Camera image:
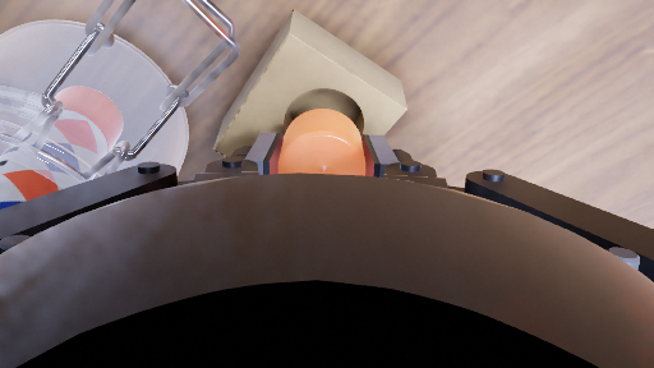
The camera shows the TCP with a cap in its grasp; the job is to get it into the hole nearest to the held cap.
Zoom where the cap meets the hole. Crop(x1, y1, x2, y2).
crop(200, 50, 390, 240)
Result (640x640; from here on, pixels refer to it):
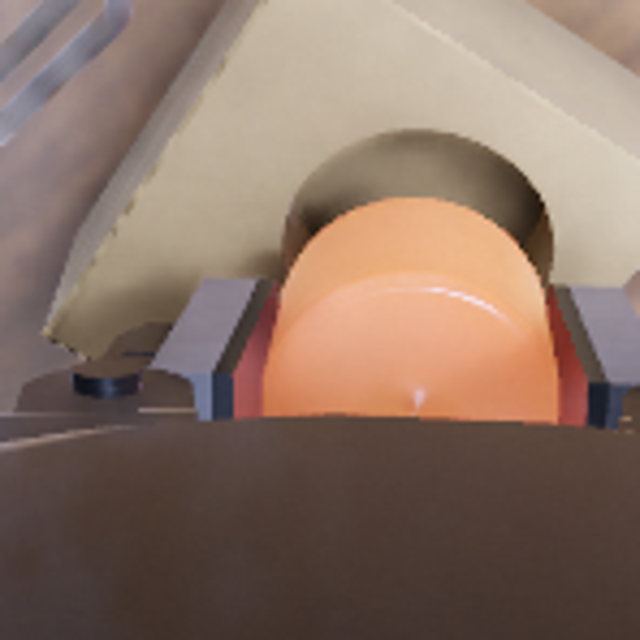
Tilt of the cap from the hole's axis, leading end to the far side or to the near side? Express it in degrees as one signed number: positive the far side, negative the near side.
+15
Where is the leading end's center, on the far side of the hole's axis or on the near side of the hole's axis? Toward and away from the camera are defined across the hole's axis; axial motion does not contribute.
far side
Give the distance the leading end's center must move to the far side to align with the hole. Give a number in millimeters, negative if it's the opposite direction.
-3.8
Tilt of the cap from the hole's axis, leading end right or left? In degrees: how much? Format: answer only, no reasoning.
0°
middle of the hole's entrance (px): (418, 251)
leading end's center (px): (412, 328)
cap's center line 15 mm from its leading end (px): (411, 379)
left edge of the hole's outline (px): (282, 247)
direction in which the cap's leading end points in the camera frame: [0.00, -0.39, 0.92]
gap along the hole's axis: 8.6 mm
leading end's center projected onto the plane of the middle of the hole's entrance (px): (414, 282)
